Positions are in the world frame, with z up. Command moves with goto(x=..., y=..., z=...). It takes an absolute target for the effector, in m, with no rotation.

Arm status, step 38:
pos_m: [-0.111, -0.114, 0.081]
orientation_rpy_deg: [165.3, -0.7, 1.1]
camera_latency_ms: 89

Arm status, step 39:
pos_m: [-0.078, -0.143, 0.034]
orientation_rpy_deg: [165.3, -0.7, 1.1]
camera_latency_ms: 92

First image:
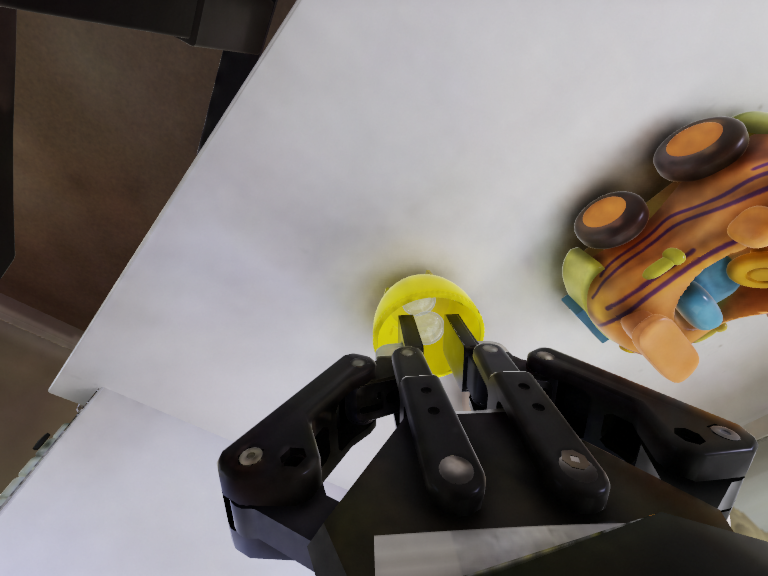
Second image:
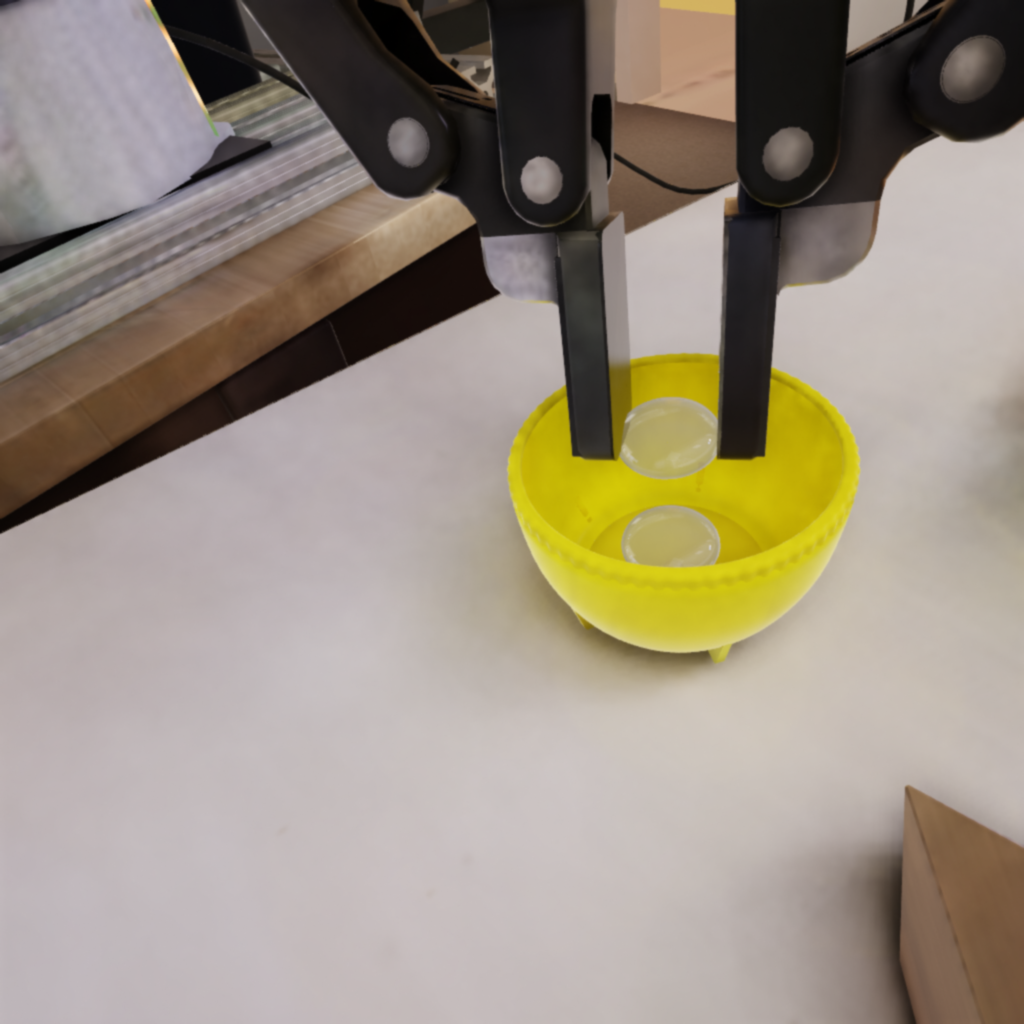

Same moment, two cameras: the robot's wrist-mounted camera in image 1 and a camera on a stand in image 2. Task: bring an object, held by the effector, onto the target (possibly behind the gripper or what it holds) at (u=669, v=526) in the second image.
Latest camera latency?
92 ms
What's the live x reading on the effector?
-0.078
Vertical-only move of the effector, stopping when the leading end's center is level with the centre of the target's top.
goto(x=-0.078, y=-0.143, z=0.014)
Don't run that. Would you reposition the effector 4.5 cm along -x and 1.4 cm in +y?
goto(x=-0.123, y=-0.129, z=0.034)
